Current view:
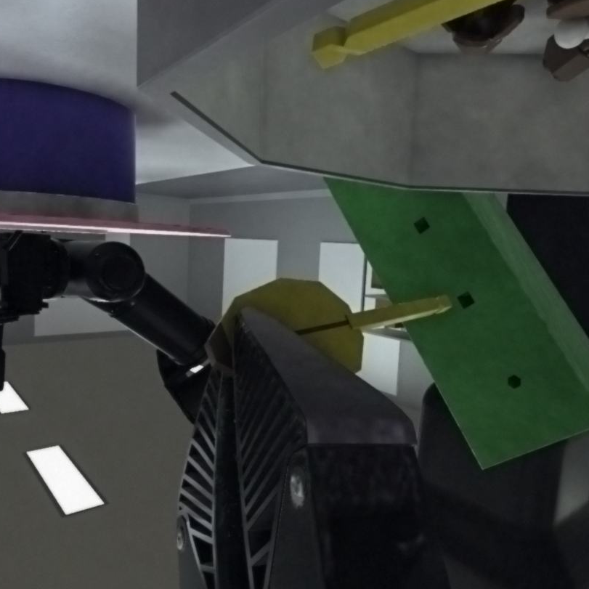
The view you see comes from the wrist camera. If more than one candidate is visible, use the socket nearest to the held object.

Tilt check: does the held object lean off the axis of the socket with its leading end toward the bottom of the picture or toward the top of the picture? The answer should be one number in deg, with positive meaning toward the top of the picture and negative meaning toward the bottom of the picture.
1
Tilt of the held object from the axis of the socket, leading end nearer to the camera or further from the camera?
Nearer
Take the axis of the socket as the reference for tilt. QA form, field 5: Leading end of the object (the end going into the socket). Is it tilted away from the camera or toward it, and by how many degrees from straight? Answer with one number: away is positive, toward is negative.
-13°
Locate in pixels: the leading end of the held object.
(445, 303)
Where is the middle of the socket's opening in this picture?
(465, 300)
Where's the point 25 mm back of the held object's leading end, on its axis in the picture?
(403, 312)
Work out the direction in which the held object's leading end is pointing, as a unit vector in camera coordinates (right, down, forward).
[0.74, -0.12, 0.67]
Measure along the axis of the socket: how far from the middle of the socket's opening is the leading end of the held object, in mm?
22 mm
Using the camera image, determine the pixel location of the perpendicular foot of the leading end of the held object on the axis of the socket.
(445, 303)
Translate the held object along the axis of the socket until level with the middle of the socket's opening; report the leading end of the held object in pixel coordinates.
(465, 299)
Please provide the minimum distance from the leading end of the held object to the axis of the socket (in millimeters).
0
